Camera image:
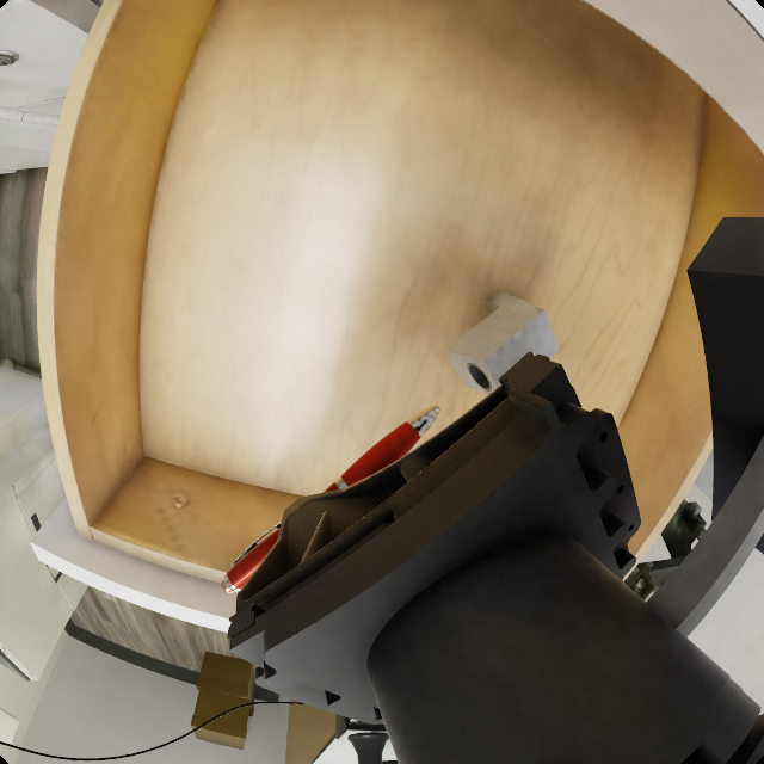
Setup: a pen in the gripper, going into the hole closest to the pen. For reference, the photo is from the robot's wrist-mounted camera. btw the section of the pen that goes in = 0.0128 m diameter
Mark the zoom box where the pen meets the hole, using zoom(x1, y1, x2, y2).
zoom(320, 330, 490, 500)
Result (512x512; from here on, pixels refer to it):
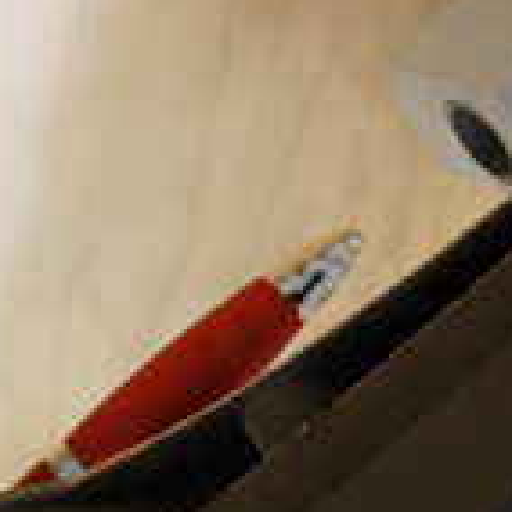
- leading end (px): (357, 232)
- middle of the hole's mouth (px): (481, 143)
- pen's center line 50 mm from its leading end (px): (105, 454)
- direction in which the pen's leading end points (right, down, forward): [0.75, -0.65, 0.14]
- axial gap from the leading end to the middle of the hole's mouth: 23 mm
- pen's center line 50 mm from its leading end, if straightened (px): (93, 441)
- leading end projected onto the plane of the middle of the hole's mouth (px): (469, 140)

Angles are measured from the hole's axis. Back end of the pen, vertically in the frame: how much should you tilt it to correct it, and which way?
3°, up

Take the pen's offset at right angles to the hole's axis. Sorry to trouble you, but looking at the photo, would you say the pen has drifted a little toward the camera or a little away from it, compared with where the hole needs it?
away
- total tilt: 3°
